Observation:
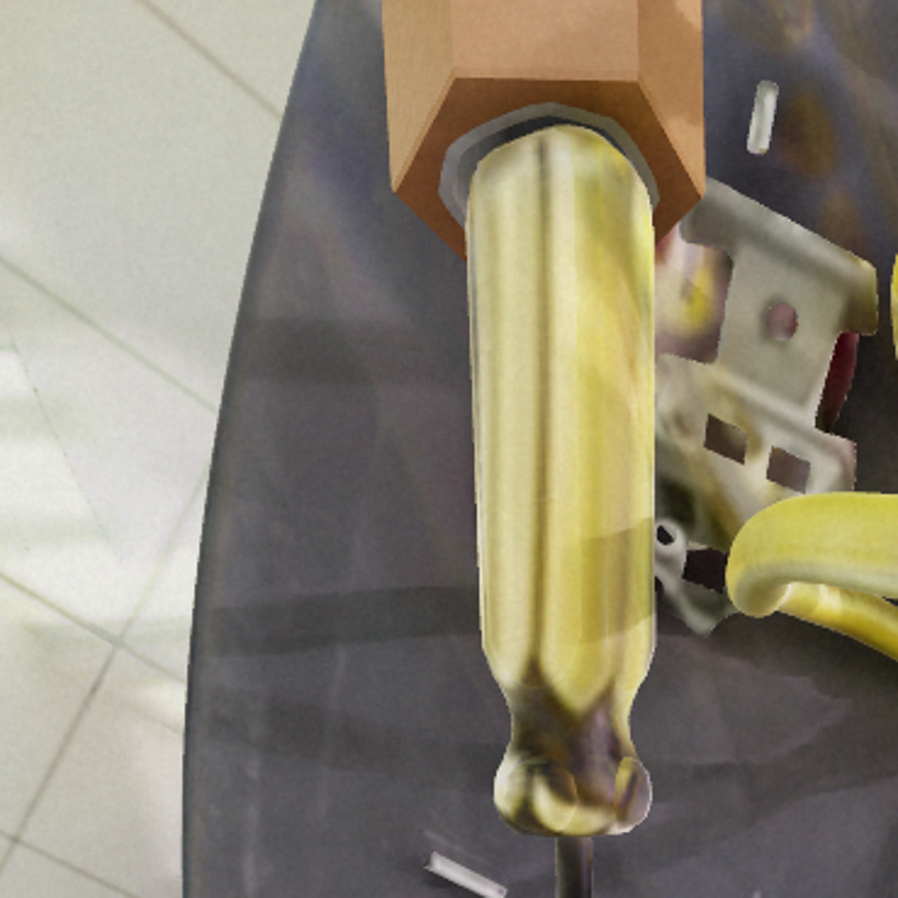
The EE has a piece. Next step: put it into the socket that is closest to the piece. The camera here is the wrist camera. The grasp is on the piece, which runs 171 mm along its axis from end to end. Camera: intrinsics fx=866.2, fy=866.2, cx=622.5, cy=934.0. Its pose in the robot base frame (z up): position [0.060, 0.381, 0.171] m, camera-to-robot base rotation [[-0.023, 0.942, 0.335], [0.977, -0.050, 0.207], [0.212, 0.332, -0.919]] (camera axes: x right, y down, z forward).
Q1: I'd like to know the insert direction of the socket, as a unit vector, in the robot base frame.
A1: [-0.97, 0.00, -0.24]
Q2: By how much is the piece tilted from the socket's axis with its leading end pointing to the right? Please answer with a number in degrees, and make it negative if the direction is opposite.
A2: 1
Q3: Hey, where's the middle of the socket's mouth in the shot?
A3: [550, 196]
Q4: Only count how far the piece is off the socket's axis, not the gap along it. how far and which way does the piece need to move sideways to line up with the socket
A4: 1.0 mm left
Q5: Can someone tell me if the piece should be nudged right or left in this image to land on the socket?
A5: It should be nudged left.
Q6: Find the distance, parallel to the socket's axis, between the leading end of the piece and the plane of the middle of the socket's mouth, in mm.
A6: 0.2 mm
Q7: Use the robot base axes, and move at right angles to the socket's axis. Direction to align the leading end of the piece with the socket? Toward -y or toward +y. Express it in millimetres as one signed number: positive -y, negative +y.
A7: 0.2
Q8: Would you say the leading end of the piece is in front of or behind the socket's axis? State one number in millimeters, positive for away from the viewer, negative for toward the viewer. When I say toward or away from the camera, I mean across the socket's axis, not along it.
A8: -5.0
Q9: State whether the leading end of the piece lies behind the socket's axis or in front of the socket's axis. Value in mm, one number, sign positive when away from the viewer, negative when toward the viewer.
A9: -5.0
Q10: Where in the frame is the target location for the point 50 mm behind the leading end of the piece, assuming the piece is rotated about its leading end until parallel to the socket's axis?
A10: [576, 687]
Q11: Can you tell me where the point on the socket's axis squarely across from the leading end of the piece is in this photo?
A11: [550, 198]
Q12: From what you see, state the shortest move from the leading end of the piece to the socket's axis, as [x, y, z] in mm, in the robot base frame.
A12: [1.2, -0.2, -4.9]
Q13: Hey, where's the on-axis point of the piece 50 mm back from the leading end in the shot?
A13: [570, 693]
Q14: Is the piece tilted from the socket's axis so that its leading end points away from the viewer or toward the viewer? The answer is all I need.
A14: toward
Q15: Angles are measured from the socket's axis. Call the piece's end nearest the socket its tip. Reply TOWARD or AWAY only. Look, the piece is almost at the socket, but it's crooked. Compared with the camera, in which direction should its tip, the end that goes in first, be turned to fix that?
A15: AWAY
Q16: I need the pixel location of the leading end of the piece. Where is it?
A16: [558, 160]
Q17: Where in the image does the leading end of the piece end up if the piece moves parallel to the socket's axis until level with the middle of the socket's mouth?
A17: [558, 158]
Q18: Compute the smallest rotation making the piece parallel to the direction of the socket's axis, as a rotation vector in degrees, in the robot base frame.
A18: [0, -4, 0]
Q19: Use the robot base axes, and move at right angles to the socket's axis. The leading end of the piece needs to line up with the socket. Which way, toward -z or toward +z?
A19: -z
